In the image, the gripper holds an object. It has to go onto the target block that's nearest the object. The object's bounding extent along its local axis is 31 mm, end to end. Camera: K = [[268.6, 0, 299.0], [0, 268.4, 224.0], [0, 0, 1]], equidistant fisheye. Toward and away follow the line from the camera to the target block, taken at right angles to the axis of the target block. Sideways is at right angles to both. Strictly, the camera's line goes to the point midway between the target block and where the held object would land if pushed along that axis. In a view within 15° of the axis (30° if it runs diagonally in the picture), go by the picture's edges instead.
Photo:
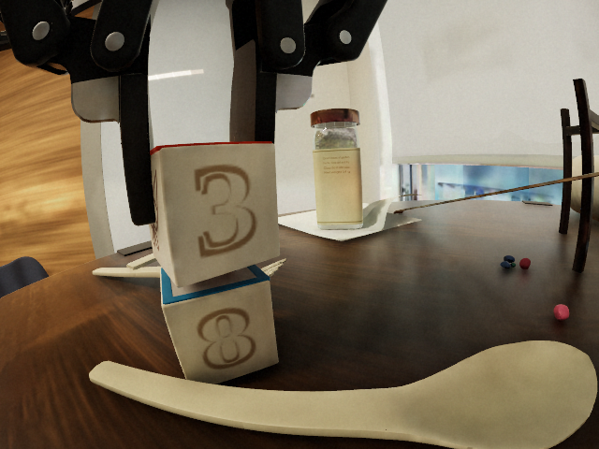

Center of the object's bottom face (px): (210, 257)
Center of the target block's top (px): (207, 272)
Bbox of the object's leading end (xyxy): [153, 237, 281, 290]
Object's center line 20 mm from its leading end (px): (200, 187)
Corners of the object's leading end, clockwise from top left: (153, 257), (231, 237), (281, 256), (177, 290)
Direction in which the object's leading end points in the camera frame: [0.06, 0.97, 0.23]
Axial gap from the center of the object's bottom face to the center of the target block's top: 5 mm
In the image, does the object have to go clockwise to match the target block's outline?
Yes.
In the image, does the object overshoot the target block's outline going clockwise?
No.
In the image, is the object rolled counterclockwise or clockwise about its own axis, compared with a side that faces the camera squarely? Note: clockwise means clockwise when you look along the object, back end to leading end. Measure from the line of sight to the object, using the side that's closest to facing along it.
Counterclockwise
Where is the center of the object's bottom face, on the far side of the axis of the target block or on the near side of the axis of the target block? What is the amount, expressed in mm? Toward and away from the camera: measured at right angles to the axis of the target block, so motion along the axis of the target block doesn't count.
1 mm to the near side
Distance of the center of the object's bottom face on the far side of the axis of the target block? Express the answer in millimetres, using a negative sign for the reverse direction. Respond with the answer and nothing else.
-1
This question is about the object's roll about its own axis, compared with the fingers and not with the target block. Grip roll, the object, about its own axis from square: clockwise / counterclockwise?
Counterclockwise
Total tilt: 1°
